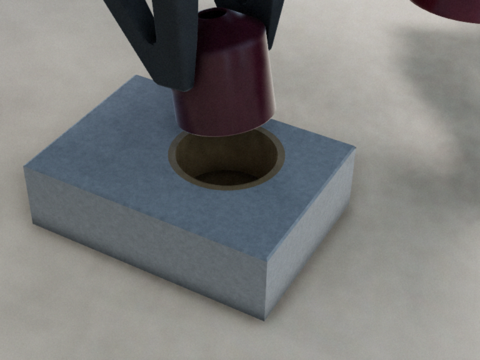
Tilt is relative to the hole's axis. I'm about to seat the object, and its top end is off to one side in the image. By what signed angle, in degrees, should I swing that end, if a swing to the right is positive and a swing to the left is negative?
7.7°

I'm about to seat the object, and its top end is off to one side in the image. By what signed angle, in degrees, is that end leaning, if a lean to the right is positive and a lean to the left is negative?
-7.7°

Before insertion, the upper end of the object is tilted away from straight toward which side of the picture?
Left

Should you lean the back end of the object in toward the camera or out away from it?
toward
